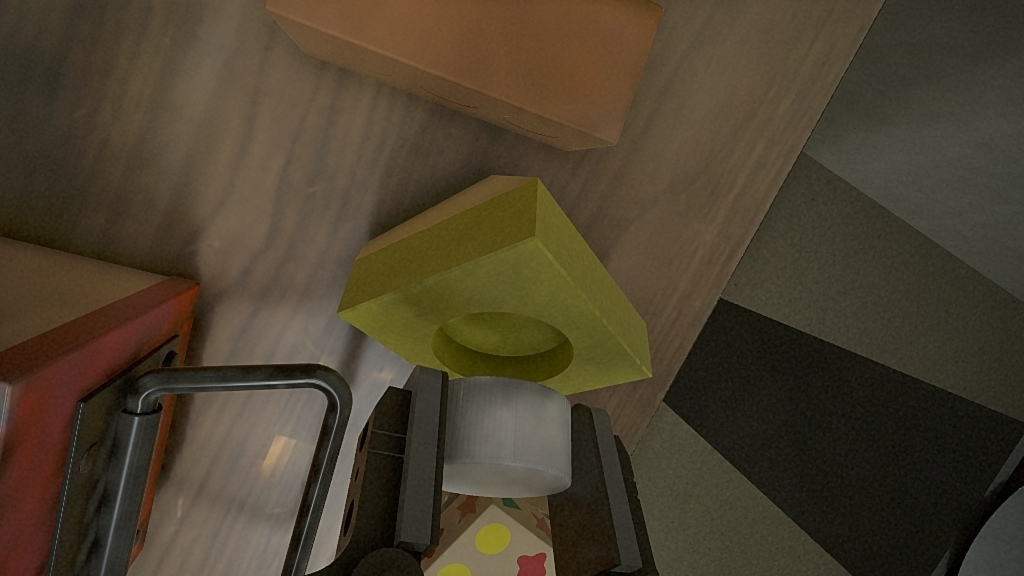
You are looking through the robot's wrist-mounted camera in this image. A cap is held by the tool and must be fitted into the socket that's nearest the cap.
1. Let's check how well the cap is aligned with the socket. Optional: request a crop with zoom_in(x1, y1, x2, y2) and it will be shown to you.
zoom_in(290, 196, 670, 576)
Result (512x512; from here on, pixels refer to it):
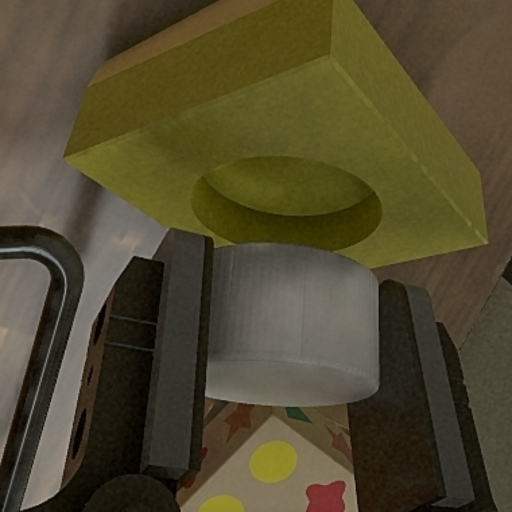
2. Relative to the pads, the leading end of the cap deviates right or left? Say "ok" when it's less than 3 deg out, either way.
ok
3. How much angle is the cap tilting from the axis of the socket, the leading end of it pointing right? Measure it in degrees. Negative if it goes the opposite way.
-1
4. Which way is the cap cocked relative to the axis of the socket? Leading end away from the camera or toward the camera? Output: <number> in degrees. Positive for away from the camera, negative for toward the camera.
-4
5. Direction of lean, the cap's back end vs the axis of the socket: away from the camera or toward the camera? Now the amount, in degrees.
Away, 4 deg
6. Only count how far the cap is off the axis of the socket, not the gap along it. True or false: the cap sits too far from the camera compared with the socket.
False
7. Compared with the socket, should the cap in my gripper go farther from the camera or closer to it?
It should go farther from the camera.
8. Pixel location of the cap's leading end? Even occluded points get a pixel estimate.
x=278, y=281
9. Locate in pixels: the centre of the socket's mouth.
x=285, y=211
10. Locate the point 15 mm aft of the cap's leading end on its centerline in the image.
x=273, y=365
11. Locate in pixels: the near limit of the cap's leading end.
x=282, y=242
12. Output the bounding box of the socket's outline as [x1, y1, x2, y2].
[190, 155, 382, 254]
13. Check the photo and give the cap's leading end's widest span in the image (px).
199 px
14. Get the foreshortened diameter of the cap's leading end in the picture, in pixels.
69 px
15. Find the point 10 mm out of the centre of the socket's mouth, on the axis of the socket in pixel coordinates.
x=282, y=251
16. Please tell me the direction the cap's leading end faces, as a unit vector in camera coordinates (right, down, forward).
[0.05, -0.84, 0.55]
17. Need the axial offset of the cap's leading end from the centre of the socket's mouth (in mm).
22.6 mm
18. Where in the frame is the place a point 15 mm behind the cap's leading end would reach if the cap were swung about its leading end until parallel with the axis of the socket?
x=271, y=363
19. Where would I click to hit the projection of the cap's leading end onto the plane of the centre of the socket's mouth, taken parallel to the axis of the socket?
x=288, y=179
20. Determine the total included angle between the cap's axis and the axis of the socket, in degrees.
5 deg
